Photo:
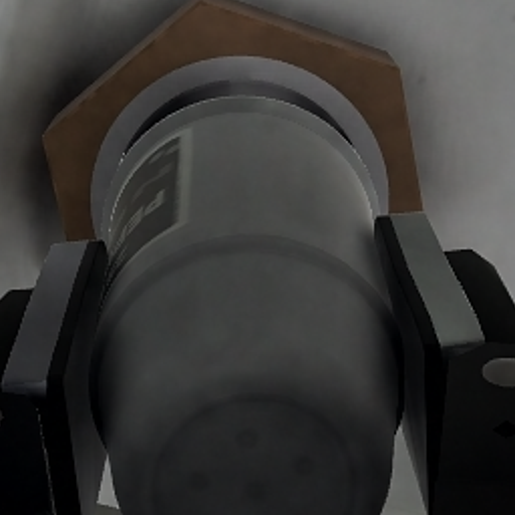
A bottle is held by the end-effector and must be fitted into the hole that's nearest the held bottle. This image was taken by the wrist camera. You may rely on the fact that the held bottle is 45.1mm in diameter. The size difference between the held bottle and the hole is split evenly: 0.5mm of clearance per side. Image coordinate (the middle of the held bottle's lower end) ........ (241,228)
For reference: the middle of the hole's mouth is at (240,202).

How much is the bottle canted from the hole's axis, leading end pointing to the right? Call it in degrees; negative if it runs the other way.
-1

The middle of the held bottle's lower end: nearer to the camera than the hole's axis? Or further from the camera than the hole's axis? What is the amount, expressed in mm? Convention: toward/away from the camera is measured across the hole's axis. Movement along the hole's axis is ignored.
nearer, 2.5 mm

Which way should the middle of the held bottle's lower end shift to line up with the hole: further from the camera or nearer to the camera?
further

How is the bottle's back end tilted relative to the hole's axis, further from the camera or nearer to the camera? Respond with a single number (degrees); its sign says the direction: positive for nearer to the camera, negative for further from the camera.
0
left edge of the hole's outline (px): (113,204)
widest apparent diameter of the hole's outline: 252 px
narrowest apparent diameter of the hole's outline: 239 px
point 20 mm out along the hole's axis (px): (240,241)
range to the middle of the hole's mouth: 19.9 cm
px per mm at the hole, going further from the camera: 5.2
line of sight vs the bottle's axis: 20°
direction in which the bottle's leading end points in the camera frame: [-0.03, -0.21, 0.98]
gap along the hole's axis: 20.7 mm
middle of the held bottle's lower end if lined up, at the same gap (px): (240,242)
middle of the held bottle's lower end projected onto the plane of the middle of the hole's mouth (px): (241,189)
